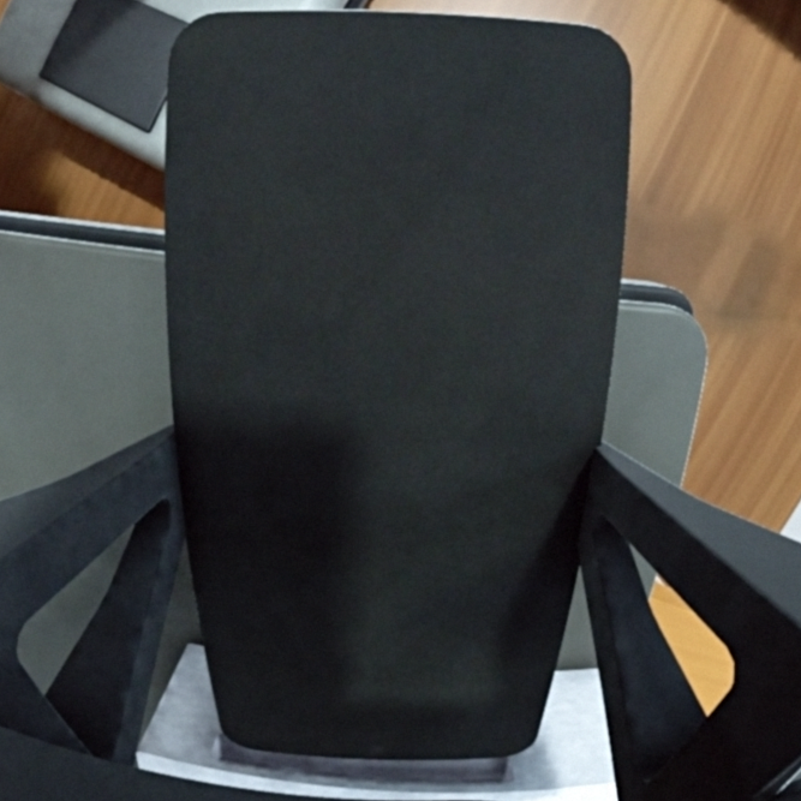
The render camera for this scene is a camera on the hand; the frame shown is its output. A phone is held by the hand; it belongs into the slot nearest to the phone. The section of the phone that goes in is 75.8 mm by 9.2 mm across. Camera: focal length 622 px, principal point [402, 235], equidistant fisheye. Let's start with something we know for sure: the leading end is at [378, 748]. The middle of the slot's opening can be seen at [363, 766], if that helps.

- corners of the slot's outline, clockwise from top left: [217, 733], [509, 756], [515, 782], [209, 758]
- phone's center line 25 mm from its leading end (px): [379, 687]
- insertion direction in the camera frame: [-0.09, 1.00, 0.03]
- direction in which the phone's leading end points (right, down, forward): [-0.04, 0.99, 0.12]
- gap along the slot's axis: 8.0 mm
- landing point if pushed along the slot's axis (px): [375, 766]
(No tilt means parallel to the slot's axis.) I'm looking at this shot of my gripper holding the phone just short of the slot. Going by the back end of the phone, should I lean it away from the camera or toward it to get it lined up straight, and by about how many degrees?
Away from the camera, 5°
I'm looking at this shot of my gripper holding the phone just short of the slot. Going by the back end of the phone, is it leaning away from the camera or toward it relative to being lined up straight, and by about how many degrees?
Toward the camera, 5°
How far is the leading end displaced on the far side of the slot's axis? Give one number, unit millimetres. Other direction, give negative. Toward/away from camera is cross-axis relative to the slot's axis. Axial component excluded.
0.4
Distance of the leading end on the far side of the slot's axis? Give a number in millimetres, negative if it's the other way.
0.4
